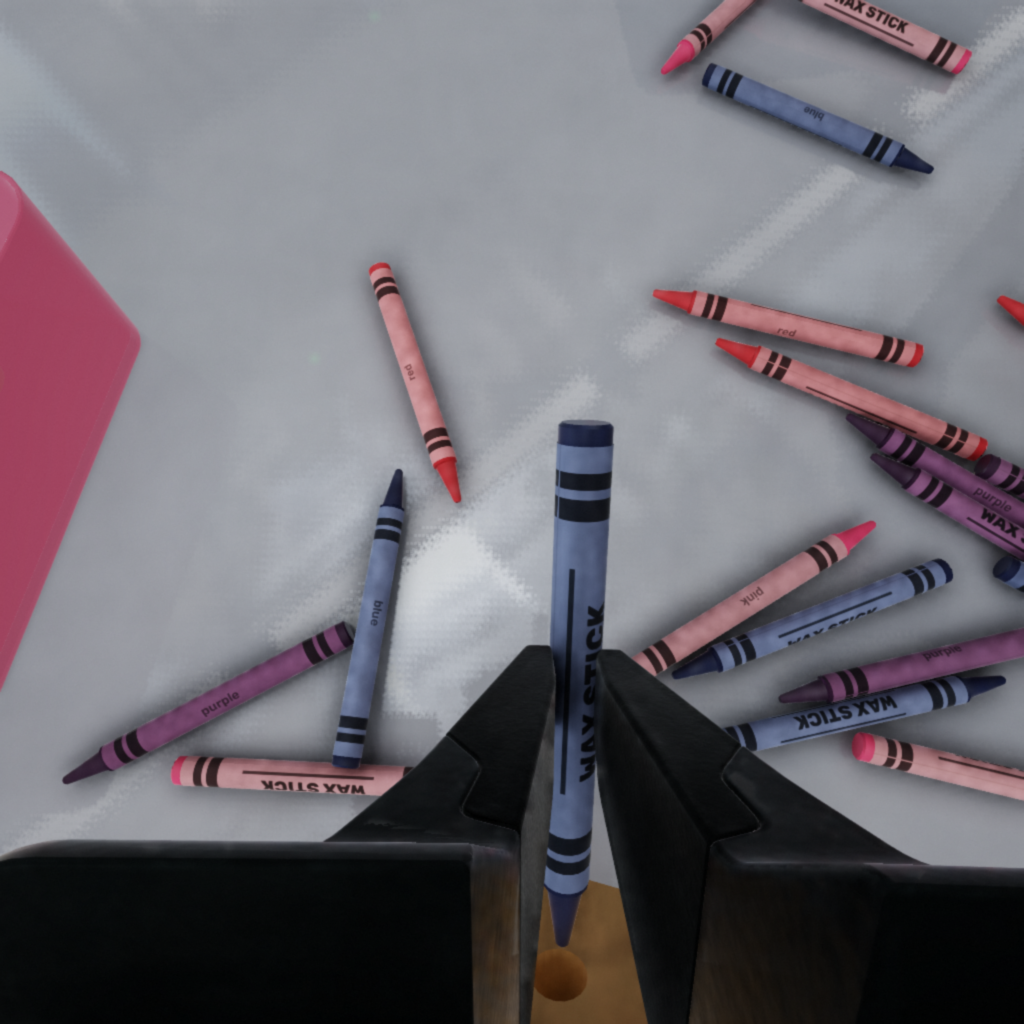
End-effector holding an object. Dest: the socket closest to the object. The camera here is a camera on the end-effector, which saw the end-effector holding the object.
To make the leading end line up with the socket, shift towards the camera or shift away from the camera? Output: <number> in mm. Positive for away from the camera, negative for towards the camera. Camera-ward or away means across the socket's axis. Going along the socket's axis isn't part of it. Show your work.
Leading end at [562, 943], socket at [558, 974]
Gap along the axis ≈ 4.3 mm
Pushed straight in, it lands at [561, 962]
Its miss has a component of 12.2 px away from the camera
Scale that way ≈ 5.03 px/mm
Offset = 12.2 / 5.03 = 2.4 mm
=> -2.4
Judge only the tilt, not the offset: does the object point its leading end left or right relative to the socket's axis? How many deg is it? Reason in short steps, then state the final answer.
Leading end at [562, 943]
50 mm back along its center line: [573, 690]
If it were straight, that would be at [574, 691]
The difference has a component of 0.3 px left
At about 6.27 px/mm, that's 0.3 / 6.27 = 0.0 mm
Its back end leans asin(0.0 / 50) = 0° that way
=> 0°
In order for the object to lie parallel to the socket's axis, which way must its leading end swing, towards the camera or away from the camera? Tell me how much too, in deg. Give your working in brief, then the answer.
If it were straight, the object would be seen about 43° from end-on
It's seen about 43° from end-on
Its back end leans 43 - 43 = 0°
=> 0°
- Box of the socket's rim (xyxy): [530, 948, 587, 1001]
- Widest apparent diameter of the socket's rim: 59 px
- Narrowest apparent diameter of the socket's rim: 52 px
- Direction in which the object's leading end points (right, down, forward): [-0.02, 0.97, 0.25]
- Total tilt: 0°
